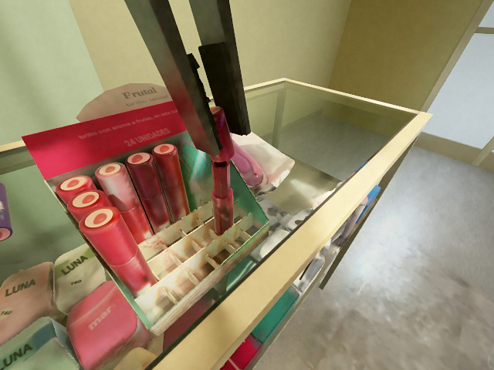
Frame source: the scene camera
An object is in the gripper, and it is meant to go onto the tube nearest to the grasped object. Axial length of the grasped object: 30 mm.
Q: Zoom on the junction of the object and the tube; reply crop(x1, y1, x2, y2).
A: crop(160, 120, 260, 220)
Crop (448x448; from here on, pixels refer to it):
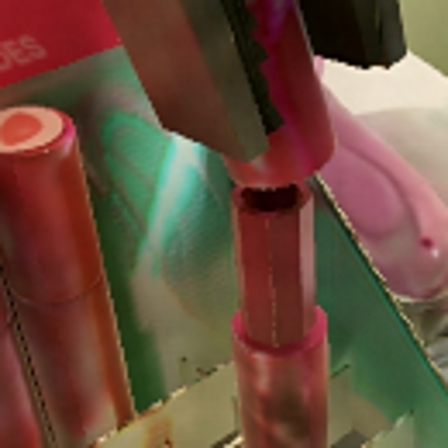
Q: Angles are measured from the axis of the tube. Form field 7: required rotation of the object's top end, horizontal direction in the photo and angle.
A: Right, 14°
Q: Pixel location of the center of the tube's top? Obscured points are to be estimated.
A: x=271, y=193
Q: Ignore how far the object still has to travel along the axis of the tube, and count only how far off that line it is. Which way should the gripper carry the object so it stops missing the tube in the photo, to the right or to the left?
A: It should carry it to the left.
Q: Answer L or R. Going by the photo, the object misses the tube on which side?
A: R
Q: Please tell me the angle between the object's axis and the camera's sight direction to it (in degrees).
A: 61
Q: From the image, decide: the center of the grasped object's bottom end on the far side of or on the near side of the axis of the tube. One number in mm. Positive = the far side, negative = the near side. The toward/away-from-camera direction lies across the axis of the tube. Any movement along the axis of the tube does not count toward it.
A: -0.7
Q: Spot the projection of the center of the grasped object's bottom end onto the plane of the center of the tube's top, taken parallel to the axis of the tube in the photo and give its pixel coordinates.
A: x=285, y=196
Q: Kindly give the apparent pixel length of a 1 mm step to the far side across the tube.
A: 3.6
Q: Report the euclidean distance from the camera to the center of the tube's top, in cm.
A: 14.5 cm
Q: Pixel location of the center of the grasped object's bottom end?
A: x=283, y=157
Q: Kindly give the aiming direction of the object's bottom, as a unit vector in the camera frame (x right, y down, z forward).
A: [0.21, 0.75, 0.63]
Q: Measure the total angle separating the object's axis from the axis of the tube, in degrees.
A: 14
